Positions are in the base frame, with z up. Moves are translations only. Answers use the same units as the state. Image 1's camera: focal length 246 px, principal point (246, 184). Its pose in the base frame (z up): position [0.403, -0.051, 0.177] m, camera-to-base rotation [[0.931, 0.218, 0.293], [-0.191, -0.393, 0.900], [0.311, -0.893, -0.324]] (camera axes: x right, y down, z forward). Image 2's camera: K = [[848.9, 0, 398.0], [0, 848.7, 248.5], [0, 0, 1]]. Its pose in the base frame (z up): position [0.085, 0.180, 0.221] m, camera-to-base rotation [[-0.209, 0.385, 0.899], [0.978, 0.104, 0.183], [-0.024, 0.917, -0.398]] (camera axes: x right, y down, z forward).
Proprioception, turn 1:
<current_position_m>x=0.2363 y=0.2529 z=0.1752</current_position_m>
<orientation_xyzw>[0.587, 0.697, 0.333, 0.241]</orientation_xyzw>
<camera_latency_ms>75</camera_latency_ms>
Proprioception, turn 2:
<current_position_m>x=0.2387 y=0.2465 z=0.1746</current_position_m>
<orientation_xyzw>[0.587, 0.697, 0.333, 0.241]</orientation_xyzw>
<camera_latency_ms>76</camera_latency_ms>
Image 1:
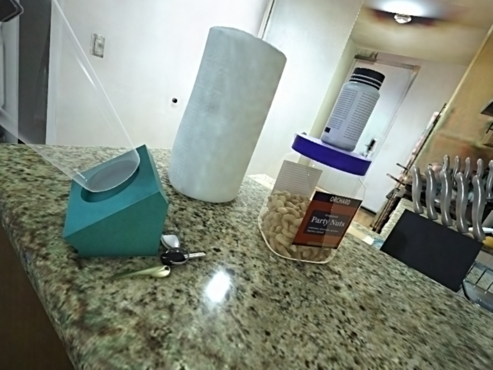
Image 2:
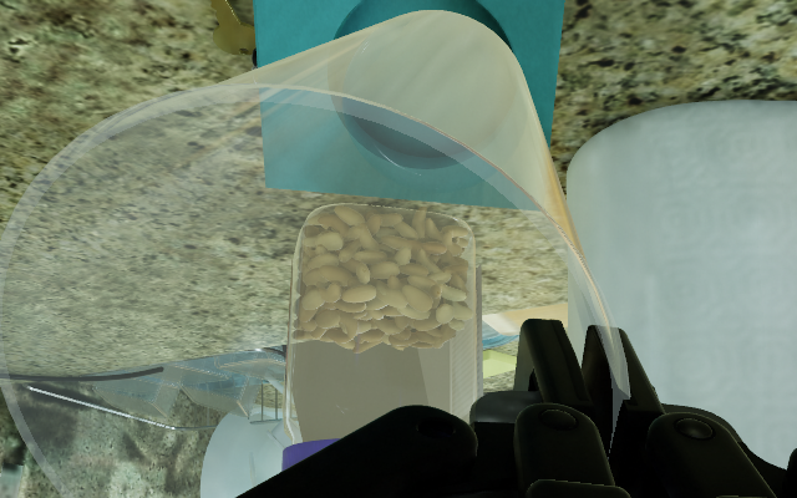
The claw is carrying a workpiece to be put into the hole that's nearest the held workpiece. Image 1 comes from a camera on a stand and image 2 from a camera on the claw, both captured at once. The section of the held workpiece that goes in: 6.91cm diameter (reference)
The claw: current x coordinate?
0.2387 m
